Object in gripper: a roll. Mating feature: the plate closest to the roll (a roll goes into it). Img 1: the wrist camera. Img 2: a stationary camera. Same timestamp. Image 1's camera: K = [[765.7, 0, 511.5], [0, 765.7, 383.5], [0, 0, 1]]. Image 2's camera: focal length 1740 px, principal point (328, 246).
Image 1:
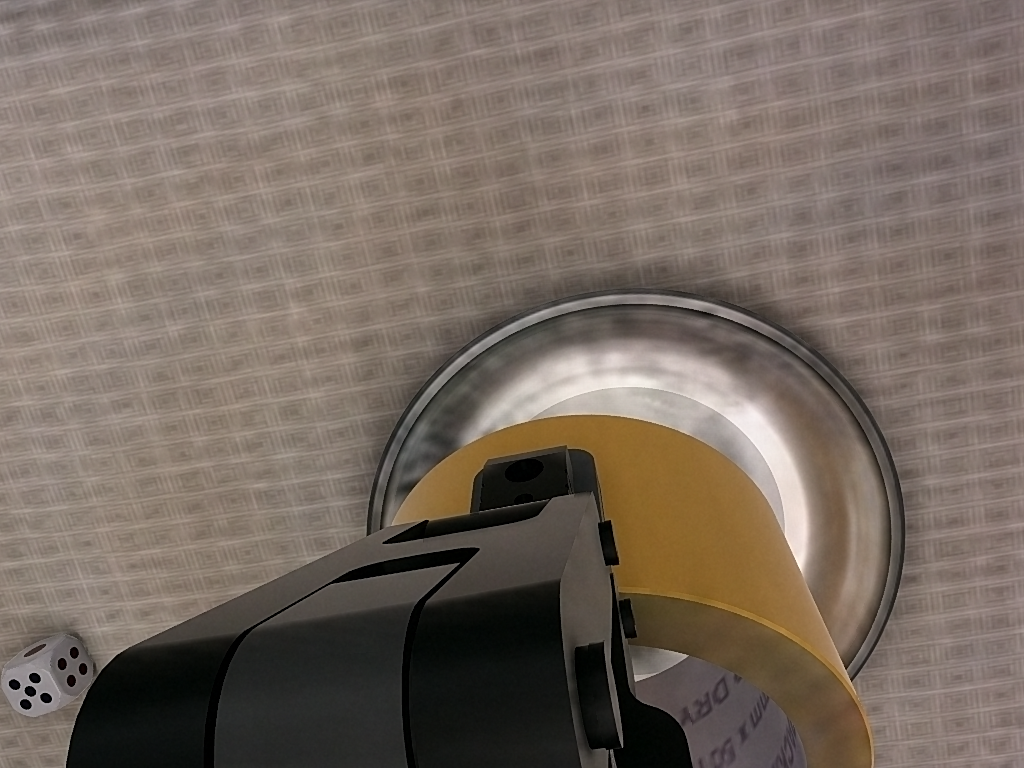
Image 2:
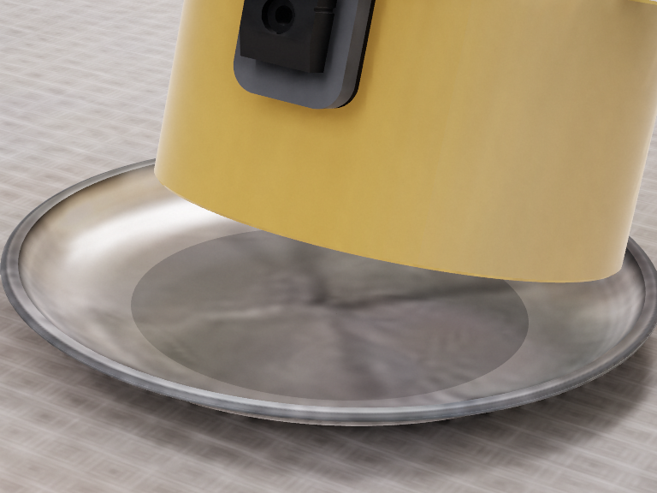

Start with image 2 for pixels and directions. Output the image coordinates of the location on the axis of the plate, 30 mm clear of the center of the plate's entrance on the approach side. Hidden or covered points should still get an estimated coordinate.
(340, 122)
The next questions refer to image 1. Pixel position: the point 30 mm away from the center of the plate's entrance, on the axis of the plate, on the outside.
(642, 617)
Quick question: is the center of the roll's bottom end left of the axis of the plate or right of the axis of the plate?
left
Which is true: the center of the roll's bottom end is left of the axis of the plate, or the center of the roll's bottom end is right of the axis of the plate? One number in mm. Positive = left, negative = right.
13
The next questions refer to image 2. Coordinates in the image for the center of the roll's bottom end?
(387, 215)
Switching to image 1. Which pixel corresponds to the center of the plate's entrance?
(630, 556)
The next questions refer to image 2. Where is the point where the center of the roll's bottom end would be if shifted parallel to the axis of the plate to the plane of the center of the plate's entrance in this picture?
(383, 273)
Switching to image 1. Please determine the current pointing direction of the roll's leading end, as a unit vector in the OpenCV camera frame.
[0.03, -0.47, 0.88]
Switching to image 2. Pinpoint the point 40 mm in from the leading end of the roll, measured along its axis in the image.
(426, 23)
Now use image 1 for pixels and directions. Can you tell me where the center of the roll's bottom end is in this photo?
(581, 584)
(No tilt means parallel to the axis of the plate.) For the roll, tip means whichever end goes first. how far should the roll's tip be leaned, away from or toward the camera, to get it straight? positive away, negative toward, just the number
+15°
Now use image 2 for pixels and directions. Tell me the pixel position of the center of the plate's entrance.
(332, 256)
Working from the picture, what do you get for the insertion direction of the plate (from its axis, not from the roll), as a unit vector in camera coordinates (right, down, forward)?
[-0.05, 0.92, 0.40]
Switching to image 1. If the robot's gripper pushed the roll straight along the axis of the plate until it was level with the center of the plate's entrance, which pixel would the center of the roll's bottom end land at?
(580, 560)
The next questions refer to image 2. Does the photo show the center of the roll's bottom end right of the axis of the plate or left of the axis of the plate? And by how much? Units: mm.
right, 11 mm
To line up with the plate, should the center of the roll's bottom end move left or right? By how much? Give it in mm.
left, 11 mm
